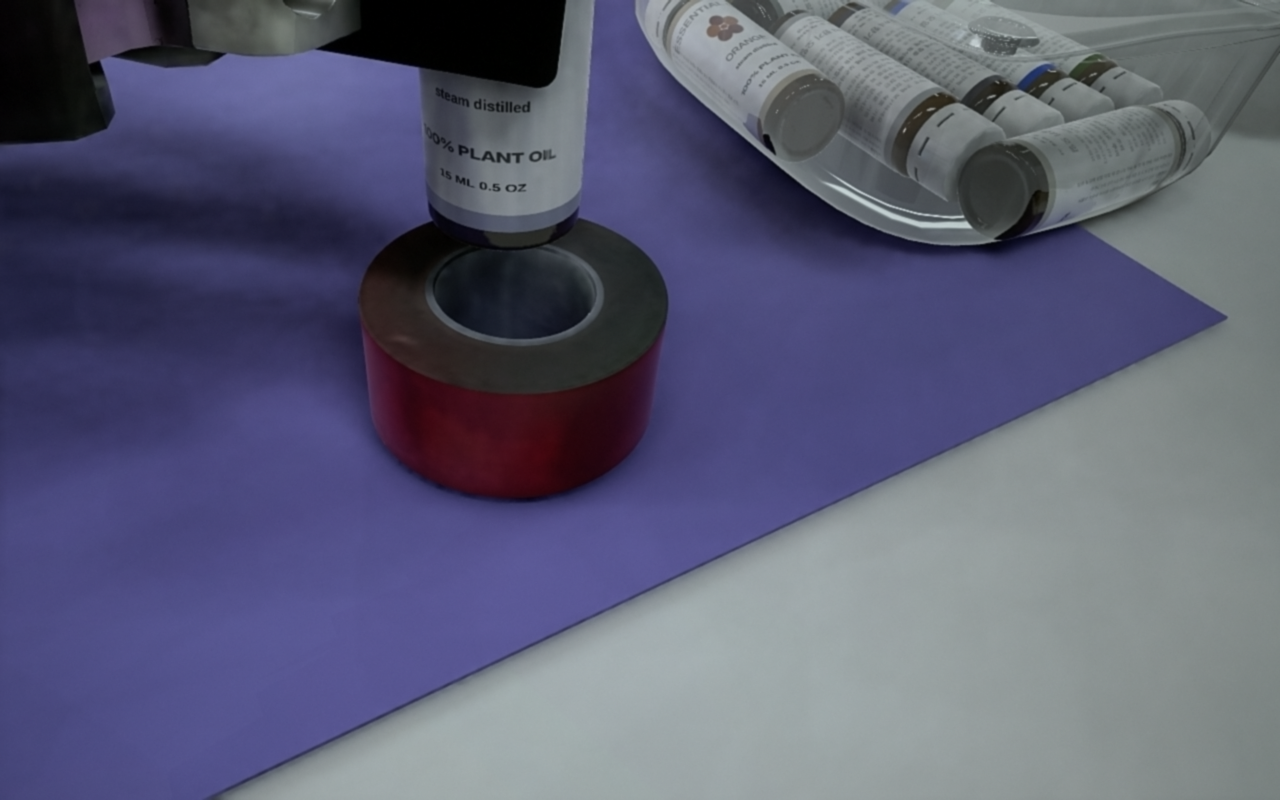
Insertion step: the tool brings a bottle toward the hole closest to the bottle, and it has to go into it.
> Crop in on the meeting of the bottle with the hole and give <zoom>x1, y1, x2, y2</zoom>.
<zoom>320, 10, 730, 420</zoom>
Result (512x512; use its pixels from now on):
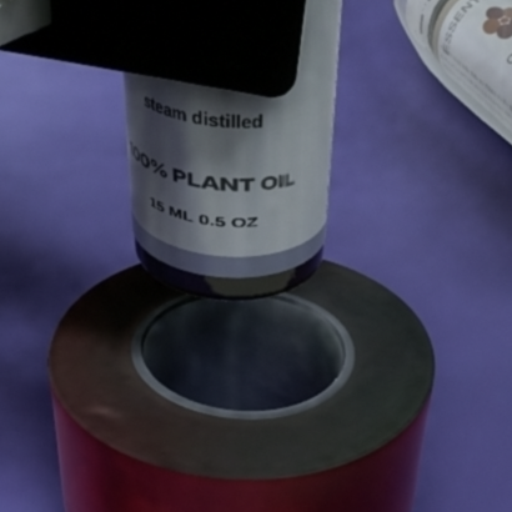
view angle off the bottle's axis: 59°
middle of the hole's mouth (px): (243, 348)
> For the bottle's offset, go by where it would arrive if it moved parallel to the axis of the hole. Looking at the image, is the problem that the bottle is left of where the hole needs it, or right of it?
It's left of it.
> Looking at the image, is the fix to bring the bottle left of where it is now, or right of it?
The fix is to bring it right.
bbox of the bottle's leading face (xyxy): [136, 208, 322, 306]
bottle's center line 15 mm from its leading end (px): (230, 142)
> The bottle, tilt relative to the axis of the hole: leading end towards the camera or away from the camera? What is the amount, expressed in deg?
towards, 1°
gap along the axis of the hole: 14.5 mm
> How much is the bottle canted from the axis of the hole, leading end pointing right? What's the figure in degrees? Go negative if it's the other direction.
0
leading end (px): (230, 254)
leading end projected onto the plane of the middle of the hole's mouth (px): (230, 348)
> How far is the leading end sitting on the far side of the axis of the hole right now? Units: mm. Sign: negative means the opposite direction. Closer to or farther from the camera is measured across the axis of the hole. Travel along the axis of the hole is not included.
0.0
